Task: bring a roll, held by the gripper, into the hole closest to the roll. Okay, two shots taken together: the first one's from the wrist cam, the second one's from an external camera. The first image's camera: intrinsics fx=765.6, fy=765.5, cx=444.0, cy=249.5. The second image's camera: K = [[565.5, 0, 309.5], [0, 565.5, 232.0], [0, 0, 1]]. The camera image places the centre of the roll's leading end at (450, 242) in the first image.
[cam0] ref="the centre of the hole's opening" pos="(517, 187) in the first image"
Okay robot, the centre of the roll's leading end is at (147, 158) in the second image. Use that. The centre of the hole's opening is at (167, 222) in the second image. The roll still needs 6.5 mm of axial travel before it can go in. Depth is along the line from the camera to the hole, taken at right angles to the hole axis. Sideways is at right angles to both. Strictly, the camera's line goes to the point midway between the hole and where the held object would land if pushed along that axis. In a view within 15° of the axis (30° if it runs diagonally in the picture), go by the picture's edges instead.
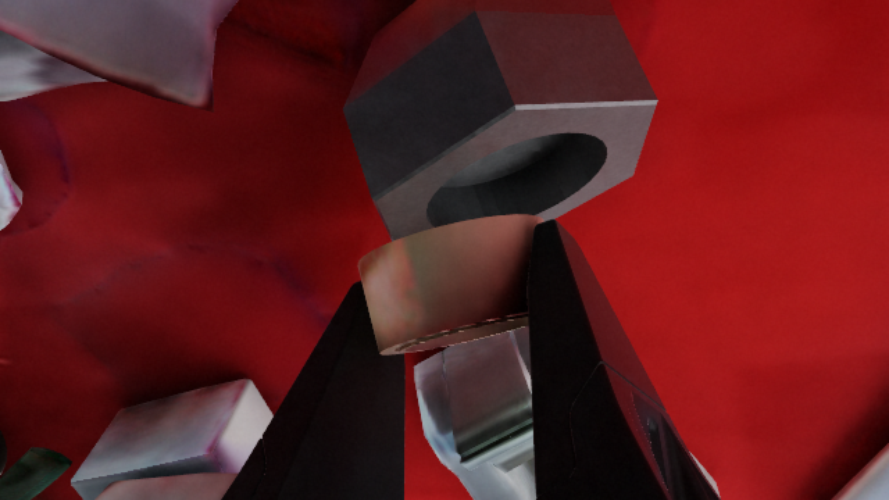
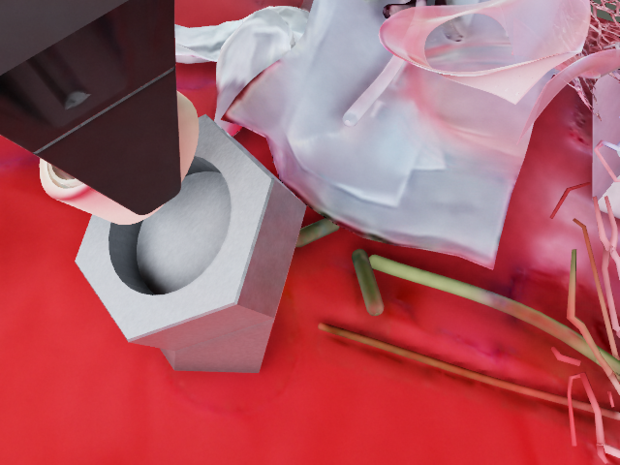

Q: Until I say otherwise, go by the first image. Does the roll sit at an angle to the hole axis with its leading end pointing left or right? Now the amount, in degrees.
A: right, 4.8°
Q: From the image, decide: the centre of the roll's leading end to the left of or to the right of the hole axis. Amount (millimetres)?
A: left, 15.7 mm
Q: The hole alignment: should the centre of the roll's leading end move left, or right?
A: right
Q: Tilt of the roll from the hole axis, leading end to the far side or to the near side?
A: near side
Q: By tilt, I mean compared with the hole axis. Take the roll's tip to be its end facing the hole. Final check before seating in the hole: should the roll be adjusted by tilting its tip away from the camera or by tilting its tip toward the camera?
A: It should be adjusted by tilting its tip 7.0° away from the camera.
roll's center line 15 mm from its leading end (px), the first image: (471, 318)
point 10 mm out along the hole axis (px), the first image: (535, 232)
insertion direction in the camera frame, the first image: [-0.31, -0.89, 0.34]
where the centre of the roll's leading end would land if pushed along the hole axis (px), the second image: (163, 168)
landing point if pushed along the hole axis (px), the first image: (439, 212)
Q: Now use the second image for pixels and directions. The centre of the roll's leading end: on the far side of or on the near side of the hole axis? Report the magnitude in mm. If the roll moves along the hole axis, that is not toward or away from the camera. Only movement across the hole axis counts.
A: far side, 10.7 mm
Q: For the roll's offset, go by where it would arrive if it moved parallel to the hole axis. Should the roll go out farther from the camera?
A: No
